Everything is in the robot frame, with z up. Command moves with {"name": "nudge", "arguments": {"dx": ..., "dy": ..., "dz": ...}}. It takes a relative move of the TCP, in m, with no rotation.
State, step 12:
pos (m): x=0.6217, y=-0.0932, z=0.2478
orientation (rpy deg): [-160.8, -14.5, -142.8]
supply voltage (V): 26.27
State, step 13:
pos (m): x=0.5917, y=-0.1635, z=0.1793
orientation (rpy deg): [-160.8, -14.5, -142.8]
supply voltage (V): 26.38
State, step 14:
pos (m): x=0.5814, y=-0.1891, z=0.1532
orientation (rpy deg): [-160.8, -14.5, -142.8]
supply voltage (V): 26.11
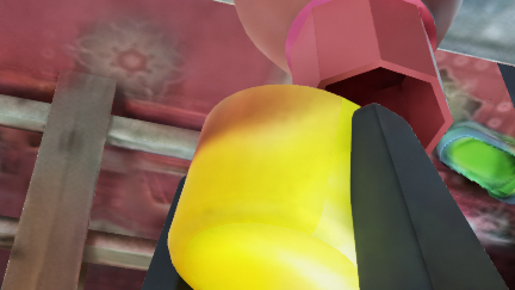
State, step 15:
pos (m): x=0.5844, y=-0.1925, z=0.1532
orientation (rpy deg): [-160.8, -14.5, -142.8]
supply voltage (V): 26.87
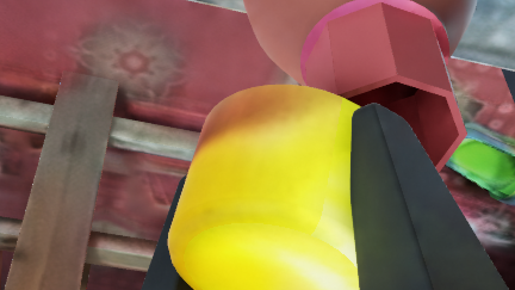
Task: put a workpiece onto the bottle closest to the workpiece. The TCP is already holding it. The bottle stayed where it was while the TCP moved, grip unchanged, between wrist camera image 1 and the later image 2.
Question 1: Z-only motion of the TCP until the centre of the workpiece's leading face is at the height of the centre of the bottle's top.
{"name": "nudge", "arguments": {"dx": 0.0000, "dy": 0.0000, "dz": -0.0075}}

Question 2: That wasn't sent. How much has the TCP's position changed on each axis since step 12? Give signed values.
x=-0.0373, y=-0.0993, z=-0.0946
